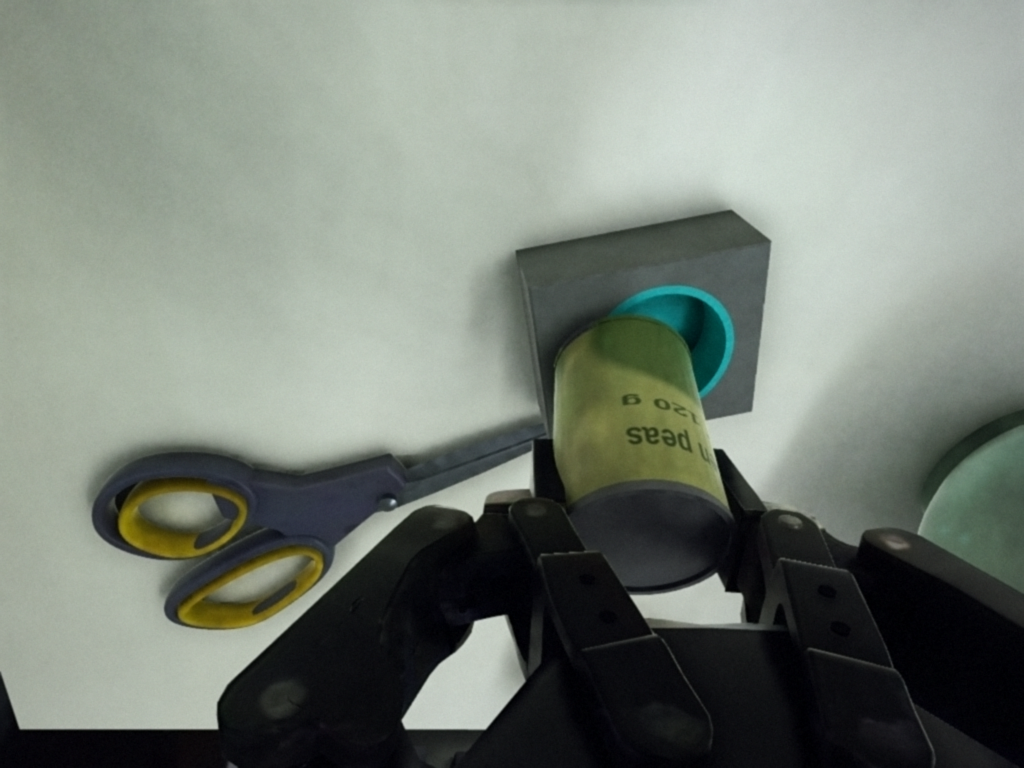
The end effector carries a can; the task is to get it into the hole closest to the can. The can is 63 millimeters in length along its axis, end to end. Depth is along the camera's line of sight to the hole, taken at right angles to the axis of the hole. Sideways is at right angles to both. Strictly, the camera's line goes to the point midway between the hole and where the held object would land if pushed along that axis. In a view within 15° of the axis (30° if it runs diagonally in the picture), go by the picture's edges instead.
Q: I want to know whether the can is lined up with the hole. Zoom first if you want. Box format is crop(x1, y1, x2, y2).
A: crop(450, 190, 830, 570)
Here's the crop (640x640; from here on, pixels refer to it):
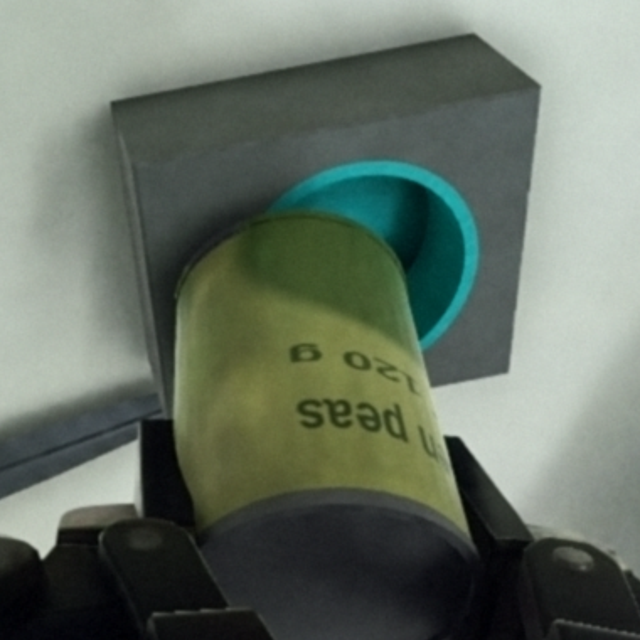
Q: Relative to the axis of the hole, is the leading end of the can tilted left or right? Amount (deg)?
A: 12° right
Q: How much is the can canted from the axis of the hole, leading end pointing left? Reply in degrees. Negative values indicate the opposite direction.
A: -12
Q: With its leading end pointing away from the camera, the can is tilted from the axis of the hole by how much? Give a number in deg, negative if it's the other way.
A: -1
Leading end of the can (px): [289, 306]
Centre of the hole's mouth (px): [353, 281]
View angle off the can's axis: 41°
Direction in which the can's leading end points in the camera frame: [0.04, -0.67, 0.74]
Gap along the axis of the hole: 5.4 mm
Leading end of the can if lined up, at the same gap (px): [363, 296]
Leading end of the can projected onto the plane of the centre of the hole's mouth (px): [281, 290]
